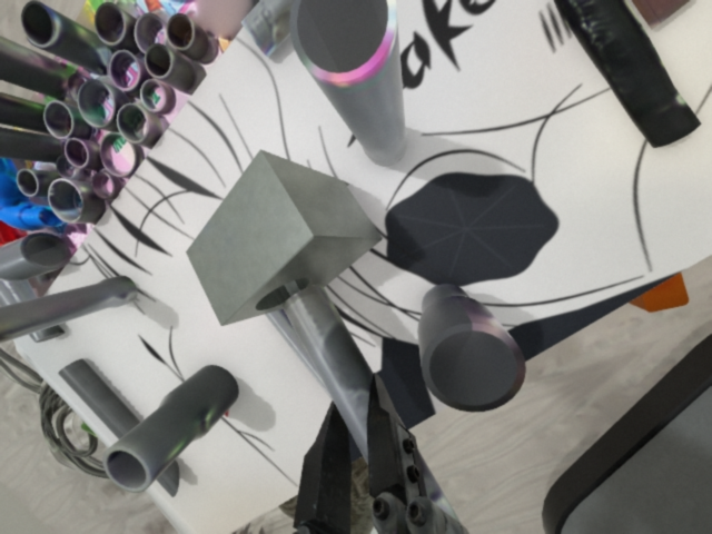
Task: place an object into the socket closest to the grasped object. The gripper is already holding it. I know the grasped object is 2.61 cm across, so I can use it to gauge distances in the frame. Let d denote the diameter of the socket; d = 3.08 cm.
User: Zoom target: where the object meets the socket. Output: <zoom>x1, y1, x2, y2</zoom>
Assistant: <zoom>190, 230, 390, 430</zoom>
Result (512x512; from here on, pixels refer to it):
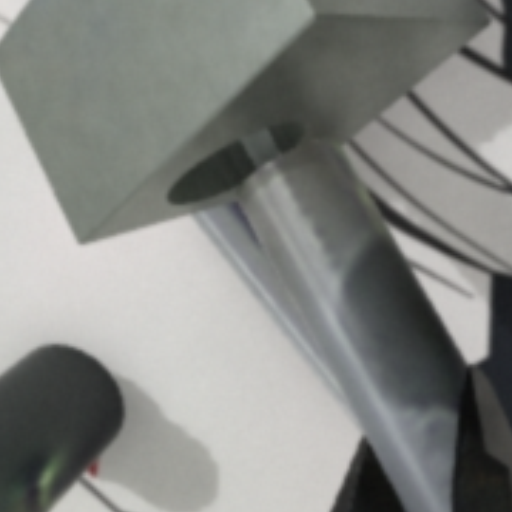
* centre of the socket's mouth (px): (239, 164)
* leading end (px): (287, 167)
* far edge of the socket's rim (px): (250, 179)
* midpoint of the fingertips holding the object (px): (428, 395)
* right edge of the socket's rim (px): (306, 127)
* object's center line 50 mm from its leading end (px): (397, 363)
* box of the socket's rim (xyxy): [167, 122, 305, 204]
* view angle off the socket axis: 74°
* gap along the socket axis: 1 mm
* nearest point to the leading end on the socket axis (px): (242, 169)
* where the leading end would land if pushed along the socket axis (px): (284, 162)

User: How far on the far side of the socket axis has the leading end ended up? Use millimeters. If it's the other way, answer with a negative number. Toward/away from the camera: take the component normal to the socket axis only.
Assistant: 17

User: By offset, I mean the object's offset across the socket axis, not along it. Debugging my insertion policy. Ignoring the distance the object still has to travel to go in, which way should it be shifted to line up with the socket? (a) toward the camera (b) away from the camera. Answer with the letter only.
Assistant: a
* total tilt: 1°
